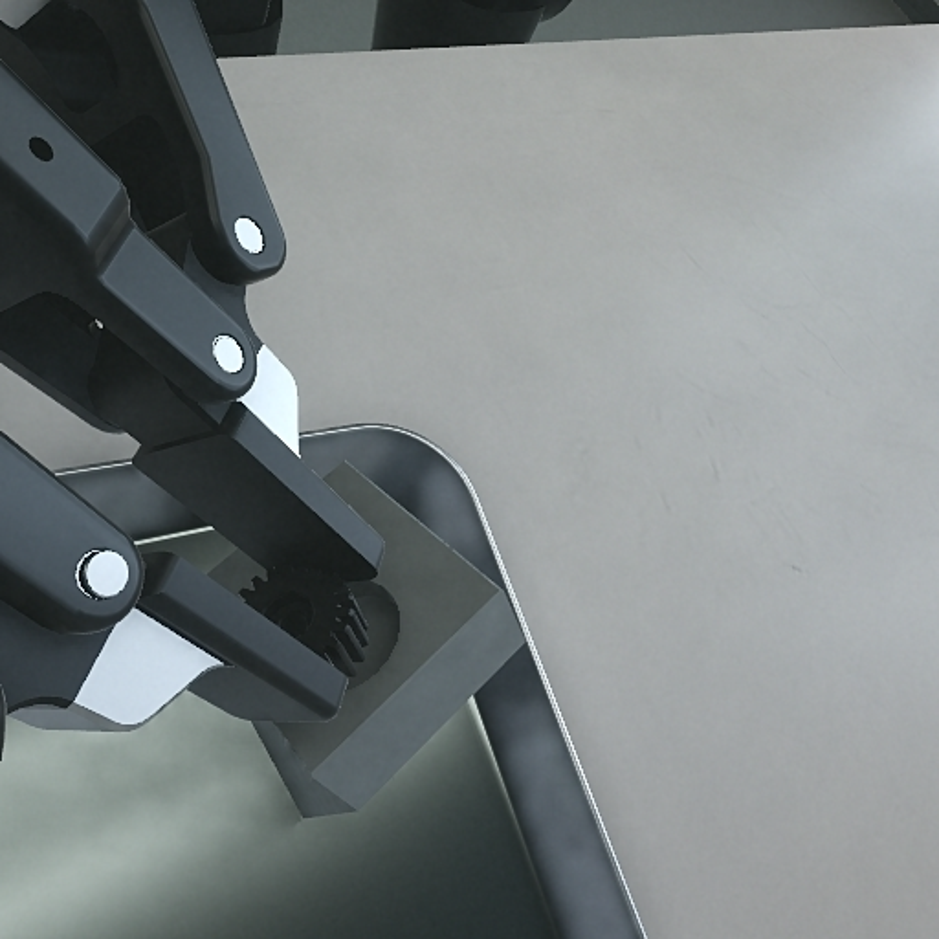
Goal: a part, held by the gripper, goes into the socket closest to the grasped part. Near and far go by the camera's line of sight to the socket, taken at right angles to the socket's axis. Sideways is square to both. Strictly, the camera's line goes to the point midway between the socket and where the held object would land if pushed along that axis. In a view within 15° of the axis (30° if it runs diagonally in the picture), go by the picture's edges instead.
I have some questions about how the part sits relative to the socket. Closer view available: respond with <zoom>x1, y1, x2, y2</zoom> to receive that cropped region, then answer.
<zoom>150, 550, 500, 900</zoom>
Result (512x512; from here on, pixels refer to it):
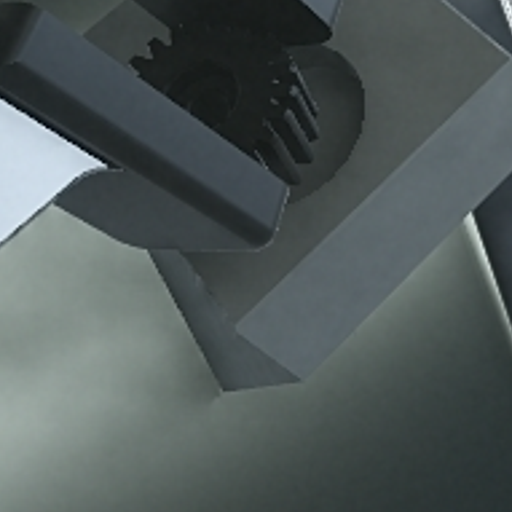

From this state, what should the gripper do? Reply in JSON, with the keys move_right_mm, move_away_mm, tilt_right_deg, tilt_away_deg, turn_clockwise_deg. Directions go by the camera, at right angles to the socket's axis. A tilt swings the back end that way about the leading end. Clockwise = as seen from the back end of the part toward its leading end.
{"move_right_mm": 5.9, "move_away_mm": 3.9, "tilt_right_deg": -5, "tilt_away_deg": 6, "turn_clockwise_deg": 0}

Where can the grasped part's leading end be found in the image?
[230, 142]

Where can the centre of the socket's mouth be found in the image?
[278, 121]

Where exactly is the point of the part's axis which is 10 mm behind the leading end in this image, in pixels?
[204, 104]

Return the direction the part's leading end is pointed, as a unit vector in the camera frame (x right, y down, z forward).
[0.12, 0.62, 0.77]

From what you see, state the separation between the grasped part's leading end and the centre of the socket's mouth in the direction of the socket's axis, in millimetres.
8.7
